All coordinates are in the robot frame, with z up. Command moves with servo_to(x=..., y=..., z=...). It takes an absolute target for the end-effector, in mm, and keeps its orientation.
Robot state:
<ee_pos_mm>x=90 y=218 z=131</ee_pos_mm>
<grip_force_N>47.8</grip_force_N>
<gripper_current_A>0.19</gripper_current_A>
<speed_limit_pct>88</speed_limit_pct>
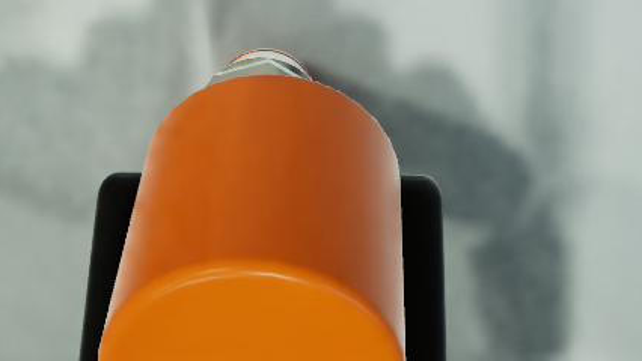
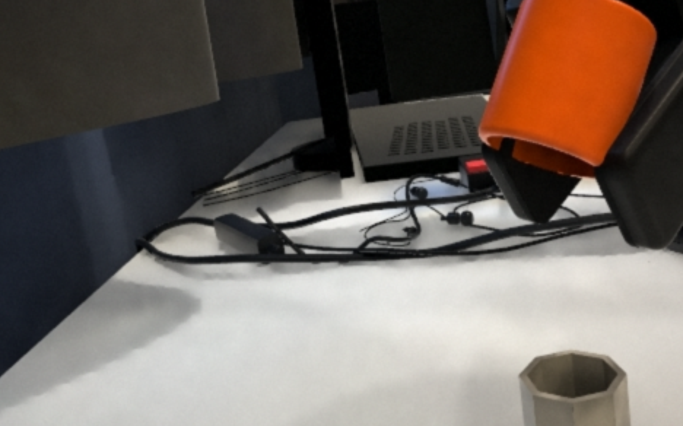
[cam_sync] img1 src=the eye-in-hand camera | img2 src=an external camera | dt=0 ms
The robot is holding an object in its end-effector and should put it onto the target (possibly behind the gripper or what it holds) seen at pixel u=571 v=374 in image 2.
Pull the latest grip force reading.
47.8 N
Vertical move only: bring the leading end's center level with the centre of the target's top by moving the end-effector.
servo_to(x=90, y=218, z=90)
